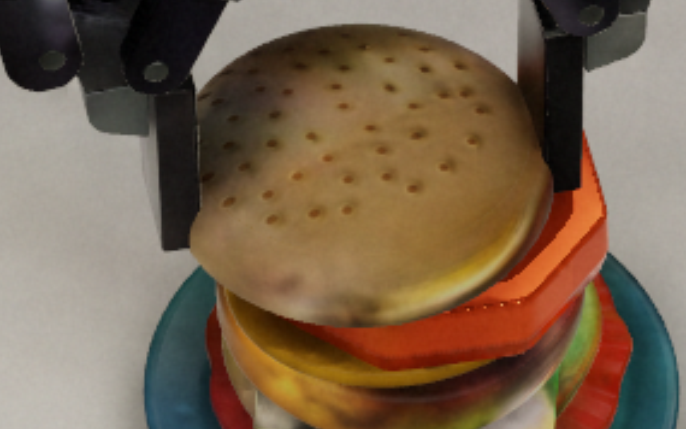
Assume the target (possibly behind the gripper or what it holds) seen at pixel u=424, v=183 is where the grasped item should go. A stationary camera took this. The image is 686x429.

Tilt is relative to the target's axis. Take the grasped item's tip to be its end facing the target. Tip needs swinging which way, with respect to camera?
Away from the camera.
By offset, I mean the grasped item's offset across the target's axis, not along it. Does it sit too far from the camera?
No.
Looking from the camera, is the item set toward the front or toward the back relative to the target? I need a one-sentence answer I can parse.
It is set toward the front.
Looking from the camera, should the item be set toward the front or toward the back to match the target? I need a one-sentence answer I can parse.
It should be set toward the back.
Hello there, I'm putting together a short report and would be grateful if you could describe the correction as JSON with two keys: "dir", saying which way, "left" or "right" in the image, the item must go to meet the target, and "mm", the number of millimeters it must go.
{"dir": "right", "mm": 11.5}
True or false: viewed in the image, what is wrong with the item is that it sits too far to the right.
False
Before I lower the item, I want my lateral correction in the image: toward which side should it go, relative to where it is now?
The right.
